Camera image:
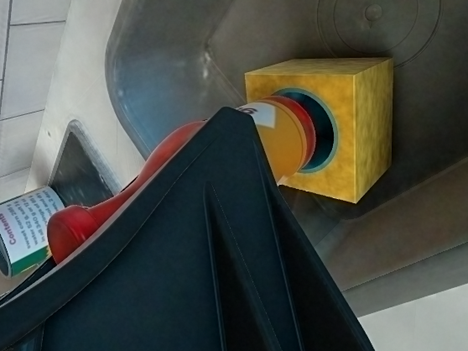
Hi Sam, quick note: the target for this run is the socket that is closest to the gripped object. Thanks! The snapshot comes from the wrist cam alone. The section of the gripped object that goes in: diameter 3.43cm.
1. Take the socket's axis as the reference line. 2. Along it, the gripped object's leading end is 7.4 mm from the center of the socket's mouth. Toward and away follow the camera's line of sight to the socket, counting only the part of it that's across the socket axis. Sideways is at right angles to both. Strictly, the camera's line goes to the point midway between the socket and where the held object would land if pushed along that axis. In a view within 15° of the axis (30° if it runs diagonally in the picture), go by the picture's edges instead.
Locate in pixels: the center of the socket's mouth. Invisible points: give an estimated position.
[295, 131]

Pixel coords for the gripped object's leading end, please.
[280, 133]

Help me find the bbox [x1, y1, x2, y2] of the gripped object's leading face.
[247, 95, 316, 170]

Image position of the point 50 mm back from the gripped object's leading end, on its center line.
[207, 173]

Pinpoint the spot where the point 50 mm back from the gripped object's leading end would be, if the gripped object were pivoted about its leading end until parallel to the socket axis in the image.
[200, 177]

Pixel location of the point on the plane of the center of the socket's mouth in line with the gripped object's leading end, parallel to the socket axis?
[289, 128]

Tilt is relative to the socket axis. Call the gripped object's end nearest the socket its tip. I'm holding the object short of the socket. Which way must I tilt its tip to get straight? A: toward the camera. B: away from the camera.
A

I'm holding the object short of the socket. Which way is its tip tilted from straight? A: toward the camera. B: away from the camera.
B

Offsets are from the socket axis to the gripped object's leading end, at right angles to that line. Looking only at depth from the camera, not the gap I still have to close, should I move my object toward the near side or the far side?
Toward the near side.
